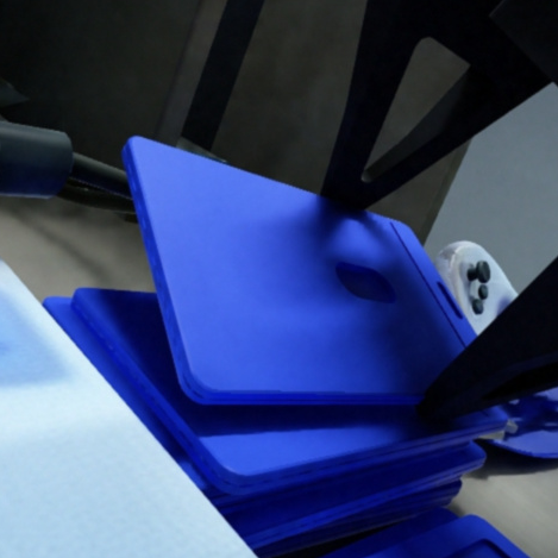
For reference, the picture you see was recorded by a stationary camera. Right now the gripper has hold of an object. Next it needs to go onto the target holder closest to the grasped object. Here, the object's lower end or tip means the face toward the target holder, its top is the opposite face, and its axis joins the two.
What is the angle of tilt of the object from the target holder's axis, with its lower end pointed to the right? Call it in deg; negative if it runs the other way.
-19.6
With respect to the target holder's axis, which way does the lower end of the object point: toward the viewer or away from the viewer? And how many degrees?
17.8° away
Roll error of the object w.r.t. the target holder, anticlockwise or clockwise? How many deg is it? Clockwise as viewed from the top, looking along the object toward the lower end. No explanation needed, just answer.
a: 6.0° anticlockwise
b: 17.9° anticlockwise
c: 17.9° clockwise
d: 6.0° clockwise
d
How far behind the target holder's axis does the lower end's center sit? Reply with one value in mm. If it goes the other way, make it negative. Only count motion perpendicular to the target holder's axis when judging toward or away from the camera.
3.3
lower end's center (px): (331,287)
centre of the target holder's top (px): (315,358)
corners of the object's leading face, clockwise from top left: (117,143), (400,232), (505,405), (183,406)
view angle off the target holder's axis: 69.7°
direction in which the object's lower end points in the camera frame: [-0.59, 0.64, 0.49]
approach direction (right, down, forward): [-0.37, 0.91, 0.20]
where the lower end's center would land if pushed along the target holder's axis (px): (304,348)
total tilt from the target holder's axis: 26.2°
